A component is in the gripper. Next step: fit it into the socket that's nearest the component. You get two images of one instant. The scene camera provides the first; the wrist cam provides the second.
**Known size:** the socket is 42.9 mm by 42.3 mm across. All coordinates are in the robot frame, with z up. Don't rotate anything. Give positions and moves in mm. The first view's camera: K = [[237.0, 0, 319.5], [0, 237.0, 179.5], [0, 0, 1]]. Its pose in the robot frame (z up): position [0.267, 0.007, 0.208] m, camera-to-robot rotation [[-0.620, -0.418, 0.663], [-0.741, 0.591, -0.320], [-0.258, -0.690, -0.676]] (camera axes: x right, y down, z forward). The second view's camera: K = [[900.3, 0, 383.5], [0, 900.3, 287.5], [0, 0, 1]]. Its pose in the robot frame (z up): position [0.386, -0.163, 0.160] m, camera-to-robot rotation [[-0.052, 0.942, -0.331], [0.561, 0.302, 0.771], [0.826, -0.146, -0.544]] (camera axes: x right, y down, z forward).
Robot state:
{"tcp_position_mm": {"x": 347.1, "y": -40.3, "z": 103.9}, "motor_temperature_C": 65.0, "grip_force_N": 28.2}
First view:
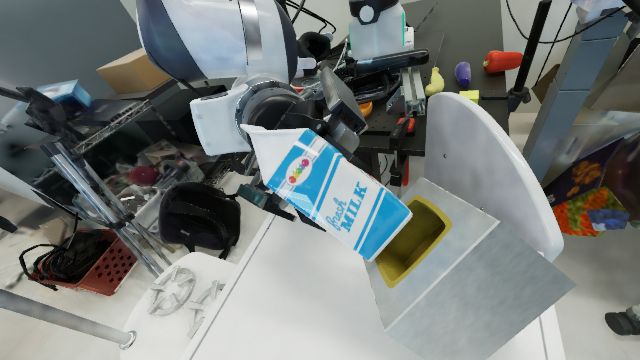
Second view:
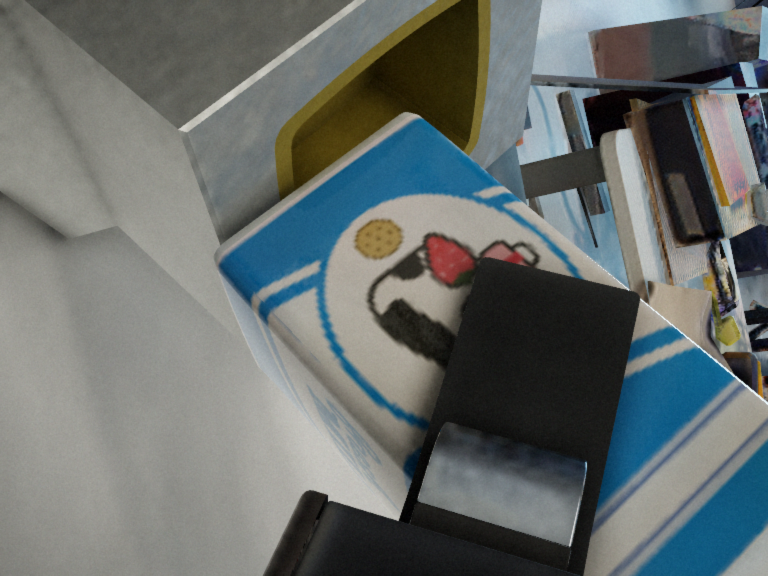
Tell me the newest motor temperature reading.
65.0 C
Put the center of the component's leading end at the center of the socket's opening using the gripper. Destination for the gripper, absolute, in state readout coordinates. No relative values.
{"x": 330.3, "y": -37.7, "z": 114.8}
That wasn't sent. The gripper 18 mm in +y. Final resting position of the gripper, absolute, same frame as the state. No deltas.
{"x": 347.1, "y": -22.3, "z": 103.9}
